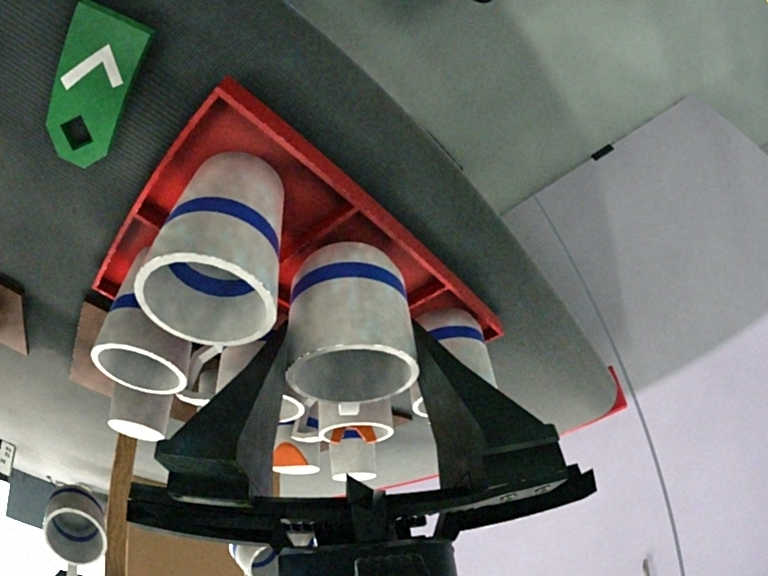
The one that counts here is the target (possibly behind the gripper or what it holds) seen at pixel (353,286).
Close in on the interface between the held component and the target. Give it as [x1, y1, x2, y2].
[190, 110, 540, 460]
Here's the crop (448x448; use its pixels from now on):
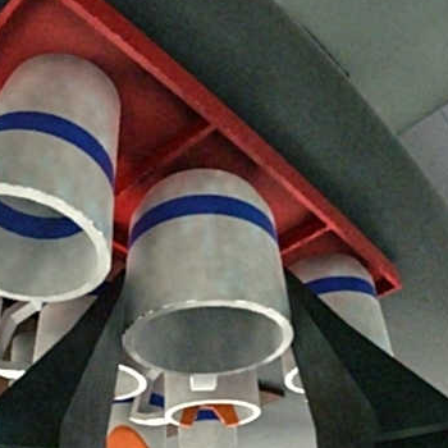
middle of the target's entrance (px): (209,226)
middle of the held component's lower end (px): (201,213)
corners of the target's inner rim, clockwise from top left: (86,226), (216,127), (329,225), (205,291)
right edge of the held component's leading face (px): (262,210)
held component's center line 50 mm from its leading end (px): (207,323)
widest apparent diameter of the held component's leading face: 122 px
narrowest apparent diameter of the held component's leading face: 83 px
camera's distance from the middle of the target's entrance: 20.2 cm
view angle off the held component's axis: 48°
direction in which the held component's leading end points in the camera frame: [-0.10, -0.76, 0.64]
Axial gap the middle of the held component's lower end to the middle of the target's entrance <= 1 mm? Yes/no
no
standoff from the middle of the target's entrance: 4.9 mm
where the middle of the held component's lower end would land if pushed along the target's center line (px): (200,204)
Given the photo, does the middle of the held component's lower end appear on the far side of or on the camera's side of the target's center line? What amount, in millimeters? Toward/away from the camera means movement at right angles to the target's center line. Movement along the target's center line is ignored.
camera's side, 14.2 mm
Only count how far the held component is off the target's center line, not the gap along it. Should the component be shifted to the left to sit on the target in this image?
No
